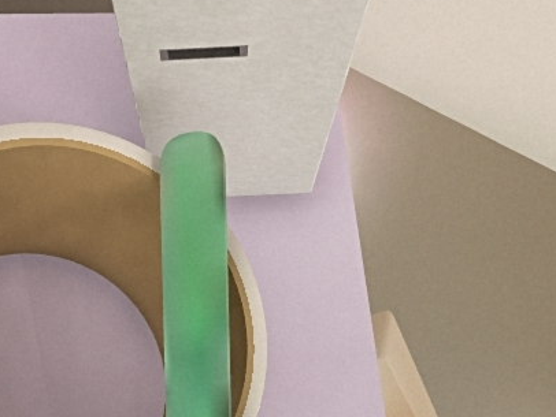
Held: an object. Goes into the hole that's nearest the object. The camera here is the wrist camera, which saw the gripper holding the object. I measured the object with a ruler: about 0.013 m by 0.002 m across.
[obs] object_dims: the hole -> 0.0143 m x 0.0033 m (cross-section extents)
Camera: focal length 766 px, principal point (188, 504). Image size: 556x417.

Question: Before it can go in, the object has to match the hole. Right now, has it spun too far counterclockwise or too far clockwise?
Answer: counterclockwise
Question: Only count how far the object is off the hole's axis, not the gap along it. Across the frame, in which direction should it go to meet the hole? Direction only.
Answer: right
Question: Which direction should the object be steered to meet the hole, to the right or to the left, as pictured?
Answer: It should be steered to the right.
